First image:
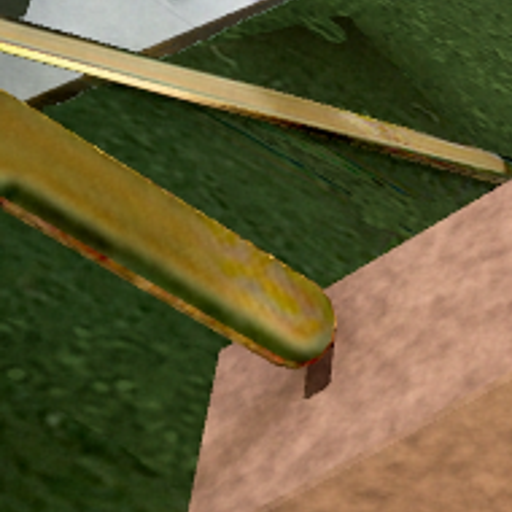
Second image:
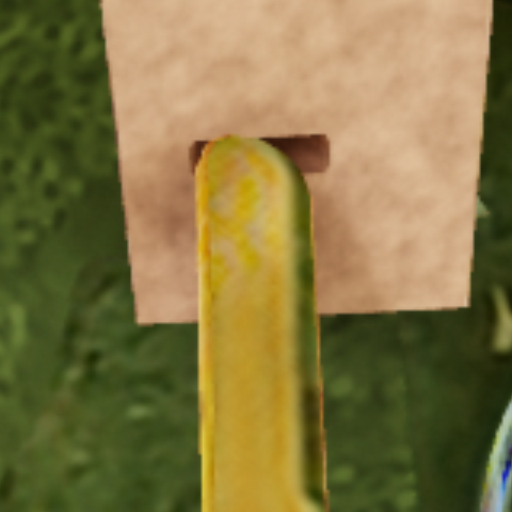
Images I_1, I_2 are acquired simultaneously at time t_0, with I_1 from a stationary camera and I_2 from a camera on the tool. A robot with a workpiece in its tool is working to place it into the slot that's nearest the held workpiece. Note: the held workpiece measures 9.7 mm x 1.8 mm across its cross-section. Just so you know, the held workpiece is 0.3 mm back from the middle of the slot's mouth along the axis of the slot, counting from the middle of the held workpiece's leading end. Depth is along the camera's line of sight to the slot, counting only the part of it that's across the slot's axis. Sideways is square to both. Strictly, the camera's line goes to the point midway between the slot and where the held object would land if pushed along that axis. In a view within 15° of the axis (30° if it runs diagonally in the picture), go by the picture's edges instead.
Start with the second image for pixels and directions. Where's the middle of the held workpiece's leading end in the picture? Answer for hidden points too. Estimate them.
(253, 142)
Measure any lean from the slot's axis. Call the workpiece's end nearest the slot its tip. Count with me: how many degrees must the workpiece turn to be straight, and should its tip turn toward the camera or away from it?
13 degrees, away from the camera.
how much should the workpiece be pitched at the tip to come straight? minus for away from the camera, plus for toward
-13°
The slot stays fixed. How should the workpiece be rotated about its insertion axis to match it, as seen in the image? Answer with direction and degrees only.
counterclockwise 27 degrees
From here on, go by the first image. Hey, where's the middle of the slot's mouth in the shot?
(320, 356)
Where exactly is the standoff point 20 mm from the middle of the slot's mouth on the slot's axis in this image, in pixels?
(176, 230)
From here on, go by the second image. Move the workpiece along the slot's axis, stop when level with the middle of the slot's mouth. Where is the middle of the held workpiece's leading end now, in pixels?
(252, 140)
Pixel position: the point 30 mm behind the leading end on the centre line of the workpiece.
(264, 456)
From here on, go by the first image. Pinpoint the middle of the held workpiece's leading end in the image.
(330, 344)
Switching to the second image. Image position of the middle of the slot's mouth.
(260, 157)
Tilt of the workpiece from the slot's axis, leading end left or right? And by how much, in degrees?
right, 1°
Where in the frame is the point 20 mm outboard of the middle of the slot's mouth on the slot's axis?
(271, 313)
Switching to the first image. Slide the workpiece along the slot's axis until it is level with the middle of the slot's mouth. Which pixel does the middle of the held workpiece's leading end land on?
(332, 346)
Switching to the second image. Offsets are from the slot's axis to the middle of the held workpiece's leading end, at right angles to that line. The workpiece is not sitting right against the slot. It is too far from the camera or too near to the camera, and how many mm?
Too near to the camera, by 1.5 mm.
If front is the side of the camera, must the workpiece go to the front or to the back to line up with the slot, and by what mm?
To the back, 1.5 mm.
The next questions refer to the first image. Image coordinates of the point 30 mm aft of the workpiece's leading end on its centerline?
(57, 182)
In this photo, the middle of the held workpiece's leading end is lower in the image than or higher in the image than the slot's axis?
higher
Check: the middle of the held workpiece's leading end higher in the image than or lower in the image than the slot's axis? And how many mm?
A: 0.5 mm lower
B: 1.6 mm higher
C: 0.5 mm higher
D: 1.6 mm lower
B
